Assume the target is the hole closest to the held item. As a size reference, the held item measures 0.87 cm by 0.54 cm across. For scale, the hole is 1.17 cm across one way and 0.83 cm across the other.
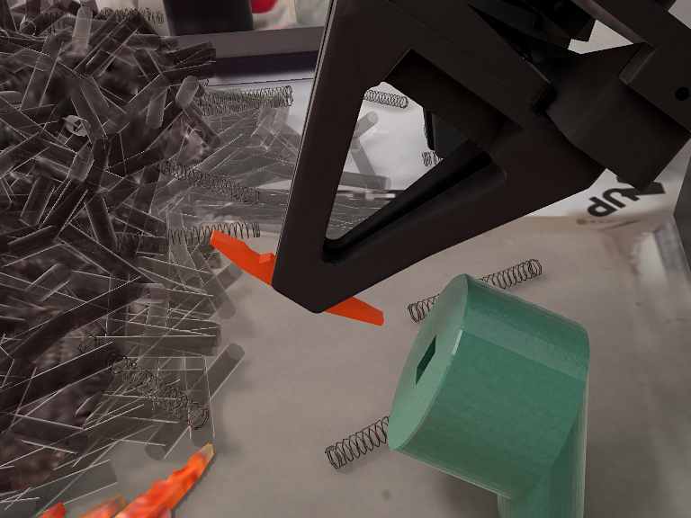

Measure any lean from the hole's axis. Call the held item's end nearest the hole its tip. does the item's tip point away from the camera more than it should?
yes
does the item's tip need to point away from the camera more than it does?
no
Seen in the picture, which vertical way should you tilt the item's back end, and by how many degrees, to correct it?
Down, 4°
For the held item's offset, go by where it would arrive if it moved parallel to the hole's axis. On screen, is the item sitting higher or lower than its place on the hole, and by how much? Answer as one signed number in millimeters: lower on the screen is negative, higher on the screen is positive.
+5.2 mm
